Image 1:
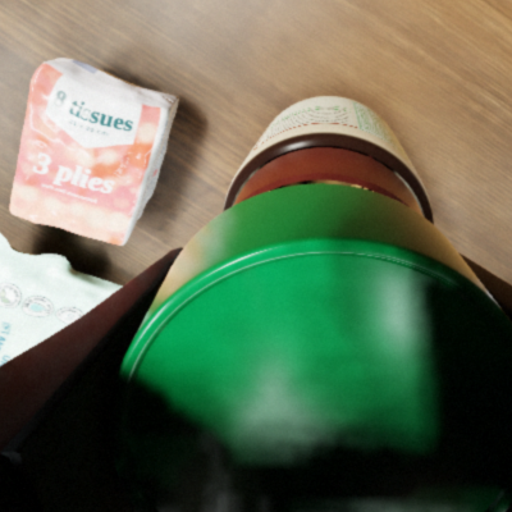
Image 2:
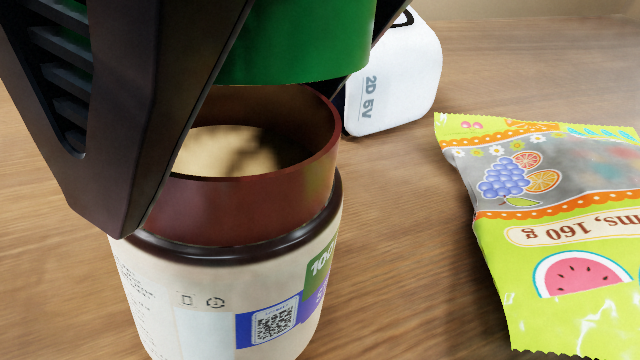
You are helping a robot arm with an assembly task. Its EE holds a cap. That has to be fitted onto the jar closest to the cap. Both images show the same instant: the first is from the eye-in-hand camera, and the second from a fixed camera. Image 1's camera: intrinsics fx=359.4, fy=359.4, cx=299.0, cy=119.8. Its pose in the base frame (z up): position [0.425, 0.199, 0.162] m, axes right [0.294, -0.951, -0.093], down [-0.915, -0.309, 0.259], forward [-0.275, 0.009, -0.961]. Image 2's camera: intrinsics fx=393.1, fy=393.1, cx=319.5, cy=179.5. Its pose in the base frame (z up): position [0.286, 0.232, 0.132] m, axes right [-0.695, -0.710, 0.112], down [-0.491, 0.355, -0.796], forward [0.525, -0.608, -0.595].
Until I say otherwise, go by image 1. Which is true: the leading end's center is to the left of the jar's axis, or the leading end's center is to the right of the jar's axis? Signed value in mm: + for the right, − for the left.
-1
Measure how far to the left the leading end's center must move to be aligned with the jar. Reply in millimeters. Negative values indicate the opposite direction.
-1
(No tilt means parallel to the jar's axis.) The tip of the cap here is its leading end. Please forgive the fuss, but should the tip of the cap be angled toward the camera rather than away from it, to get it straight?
Yes
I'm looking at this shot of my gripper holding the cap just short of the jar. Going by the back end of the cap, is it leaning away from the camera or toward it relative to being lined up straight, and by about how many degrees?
Toward the camera, 5°
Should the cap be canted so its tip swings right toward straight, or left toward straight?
Right
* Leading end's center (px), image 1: (318, 336)
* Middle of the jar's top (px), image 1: (323, 279)
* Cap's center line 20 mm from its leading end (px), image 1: (326, 436)
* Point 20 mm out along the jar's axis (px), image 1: (320, 347)
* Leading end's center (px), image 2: (222, 43)
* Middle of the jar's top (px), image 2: (227, 111)
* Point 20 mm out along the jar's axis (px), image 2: (224, 32)
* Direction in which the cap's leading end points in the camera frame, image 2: [-0.09, 0.87, 0.48]
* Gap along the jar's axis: 18 mm
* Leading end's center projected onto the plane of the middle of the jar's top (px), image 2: (225, 112)
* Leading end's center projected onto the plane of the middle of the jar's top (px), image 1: (320, 278)
